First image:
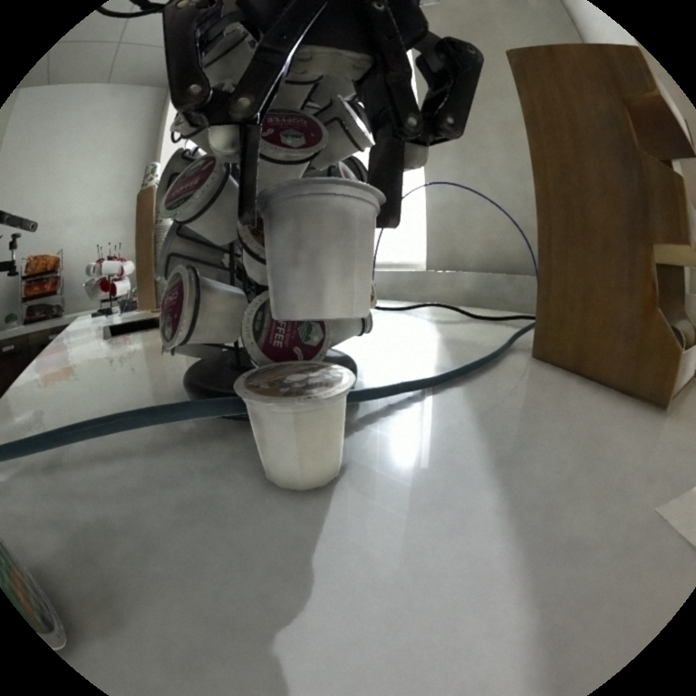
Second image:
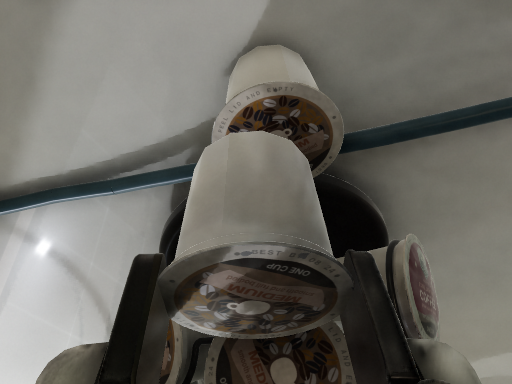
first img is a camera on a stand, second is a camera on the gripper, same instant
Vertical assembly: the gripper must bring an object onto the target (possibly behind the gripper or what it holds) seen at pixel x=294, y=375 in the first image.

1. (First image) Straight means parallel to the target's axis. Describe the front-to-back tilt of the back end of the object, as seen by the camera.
Leaning away from the camera
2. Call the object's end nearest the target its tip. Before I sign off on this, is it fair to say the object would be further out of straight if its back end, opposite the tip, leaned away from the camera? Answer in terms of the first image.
Yes
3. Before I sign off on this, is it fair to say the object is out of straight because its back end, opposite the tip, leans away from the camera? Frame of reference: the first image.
Yes
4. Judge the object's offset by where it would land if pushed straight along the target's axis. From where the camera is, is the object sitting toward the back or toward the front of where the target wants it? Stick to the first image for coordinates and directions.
front
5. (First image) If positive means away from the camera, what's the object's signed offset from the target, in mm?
-5 mm
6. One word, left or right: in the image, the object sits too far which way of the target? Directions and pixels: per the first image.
right
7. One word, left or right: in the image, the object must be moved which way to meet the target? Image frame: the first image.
left
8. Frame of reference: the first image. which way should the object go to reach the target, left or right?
left
